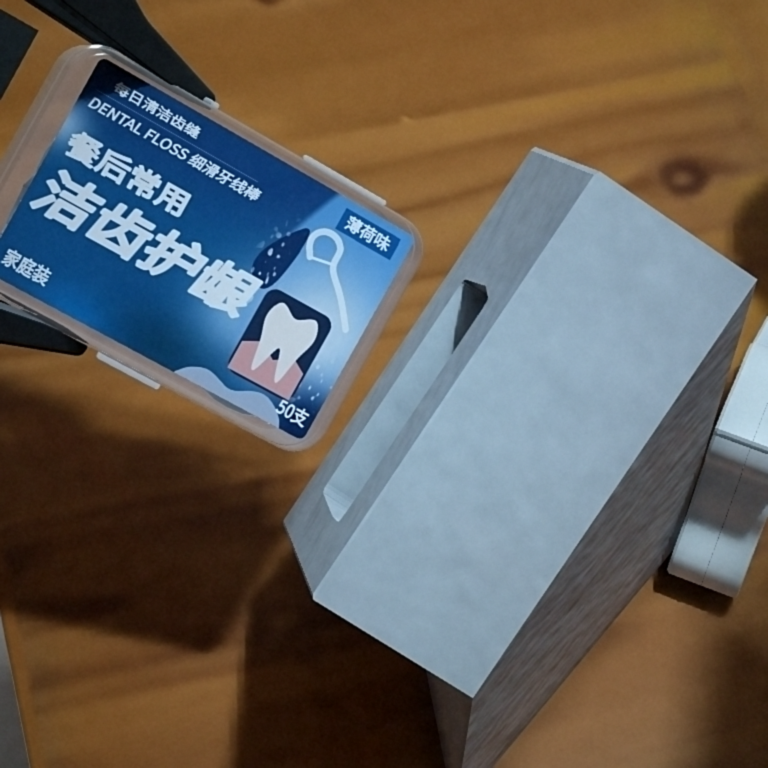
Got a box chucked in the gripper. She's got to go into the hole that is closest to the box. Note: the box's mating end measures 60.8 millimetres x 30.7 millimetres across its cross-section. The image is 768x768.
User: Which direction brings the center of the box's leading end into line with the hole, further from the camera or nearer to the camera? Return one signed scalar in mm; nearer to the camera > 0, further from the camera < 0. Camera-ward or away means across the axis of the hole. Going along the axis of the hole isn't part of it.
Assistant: 0.8
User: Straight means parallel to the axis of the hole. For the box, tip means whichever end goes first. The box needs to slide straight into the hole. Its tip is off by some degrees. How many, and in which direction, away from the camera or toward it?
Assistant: 5.5 degrees, away from the camera.
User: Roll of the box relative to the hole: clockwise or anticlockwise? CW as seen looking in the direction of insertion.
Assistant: anticlockwise
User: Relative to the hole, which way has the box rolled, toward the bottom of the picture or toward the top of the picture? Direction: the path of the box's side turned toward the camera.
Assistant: up
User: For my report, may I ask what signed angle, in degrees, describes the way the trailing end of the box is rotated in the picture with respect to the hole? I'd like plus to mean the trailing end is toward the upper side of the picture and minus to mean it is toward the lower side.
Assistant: -4.3°
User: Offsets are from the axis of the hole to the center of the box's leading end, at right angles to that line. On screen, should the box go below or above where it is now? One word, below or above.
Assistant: below
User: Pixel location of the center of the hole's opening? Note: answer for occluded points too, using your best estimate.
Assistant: (404, 395)
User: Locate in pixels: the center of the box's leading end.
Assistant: (360, 340)
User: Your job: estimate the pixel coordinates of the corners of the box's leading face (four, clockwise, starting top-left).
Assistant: (397, 236), (431, 250), (322, 451), (293, 426)
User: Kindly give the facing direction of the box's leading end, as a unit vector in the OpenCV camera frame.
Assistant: [0.84, 0.45, 0.30]
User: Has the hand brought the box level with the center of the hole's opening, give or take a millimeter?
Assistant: no
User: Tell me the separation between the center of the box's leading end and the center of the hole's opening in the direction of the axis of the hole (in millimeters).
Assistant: 15.5 mm
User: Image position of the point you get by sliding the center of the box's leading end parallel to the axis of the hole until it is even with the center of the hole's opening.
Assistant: (415, 376)
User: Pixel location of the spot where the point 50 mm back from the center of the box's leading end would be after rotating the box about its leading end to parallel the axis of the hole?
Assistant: (178, 222)
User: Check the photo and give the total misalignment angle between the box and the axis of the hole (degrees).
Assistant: 7.0 deg
